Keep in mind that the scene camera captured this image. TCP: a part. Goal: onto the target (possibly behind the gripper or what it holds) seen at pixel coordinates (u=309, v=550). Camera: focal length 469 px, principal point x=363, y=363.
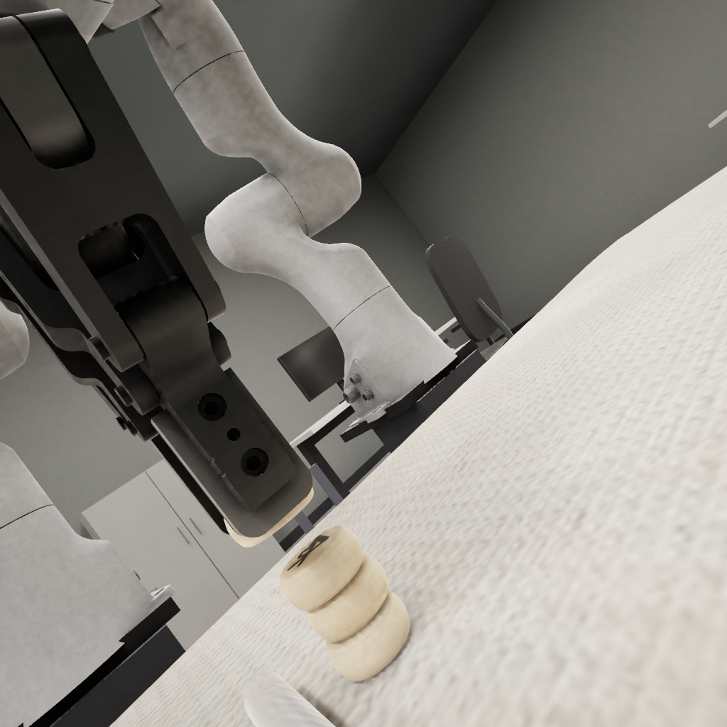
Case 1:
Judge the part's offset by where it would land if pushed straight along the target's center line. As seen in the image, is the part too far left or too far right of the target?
Too far left
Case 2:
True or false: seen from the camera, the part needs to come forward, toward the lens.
False
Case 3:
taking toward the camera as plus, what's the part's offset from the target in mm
+6 mm
